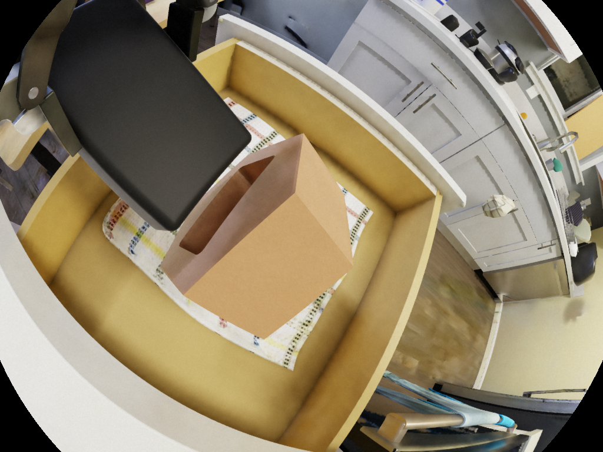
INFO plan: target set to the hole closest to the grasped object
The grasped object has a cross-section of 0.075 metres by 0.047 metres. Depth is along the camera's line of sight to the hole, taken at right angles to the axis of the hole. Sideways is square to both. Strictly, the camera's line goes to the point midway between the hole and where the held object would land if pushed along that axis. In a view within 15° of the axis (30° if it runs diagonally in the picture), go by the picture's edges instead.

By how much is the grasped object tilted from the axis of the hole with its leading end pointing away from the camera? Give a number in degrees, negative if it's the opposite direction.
1.1
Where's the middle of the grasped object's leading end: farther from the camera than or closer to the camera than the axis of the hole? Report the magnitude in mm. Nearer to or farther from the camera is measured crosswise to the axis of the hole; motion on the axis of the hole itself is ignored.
Can't tell exactly from this view: probably between 2 mm closer and 9 mm farther. I'd look again from closer, or from another side.
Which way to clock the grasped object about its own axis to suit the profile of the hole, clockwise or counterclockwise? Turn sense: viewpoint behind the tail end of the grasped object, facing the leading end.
clockwise
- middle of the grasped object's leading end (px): (203, 185)
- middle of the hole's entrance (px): (223, 201)
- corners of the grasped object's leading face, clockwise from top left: (221, 156), (255, 139), (176, 233), (159, 231)
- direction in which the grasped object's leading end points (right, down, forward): [0.54, 0.62, 0.57]
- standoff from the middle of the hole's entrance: 16 mm
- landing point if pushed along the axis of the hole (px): (220, 202)
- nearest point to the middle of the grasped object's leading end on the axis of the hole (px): (205, 183)
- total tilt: 1.1°
